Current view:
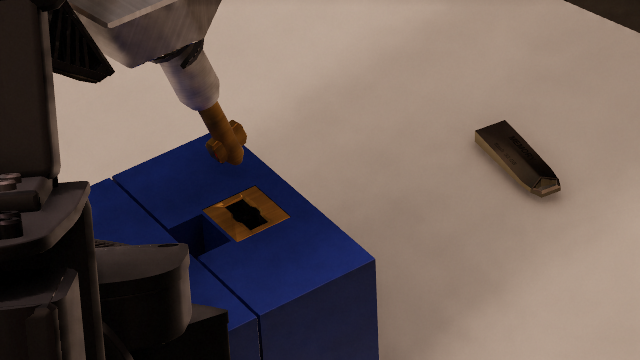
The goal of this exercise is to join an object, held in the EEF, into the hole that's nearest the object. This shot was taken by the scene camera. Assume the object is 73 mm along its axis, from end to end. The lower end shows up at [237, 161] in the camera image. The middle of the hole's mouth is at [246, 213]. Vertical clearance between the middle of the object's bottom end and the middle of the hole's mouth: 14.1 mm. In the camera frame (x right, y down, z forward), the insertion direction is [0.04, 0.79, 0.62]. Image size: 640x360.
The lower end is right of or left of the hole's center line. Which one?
left
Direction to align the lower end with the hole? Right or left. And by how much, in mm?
1 mm right
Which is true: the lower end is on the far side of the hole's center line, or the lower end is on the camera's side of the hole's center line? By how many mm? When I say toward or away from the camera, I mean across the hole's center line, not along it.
5 mm to the far side
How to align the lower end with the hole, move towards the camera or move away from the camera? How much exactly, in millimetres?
5 mm towards
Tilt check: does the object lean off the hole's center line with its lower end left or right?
right
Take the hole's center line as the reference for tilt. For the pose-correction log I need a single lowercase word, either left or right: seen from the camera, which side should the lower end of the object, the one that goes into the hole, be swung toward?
left
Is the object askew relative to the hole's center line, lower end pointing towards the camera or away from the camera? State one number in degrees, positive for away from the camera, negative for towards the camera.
5
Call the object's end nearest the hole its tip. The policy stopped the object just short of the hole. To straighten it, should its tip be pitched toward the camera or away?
Its tip should be pitched toward the camera.
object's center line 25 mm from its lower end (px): [204, 99]
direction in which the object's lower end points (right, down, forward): [0.34, 0.67, 0.66]
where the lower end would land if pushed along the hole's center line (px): [240, 201]
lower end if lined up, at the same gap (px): [243, 173]
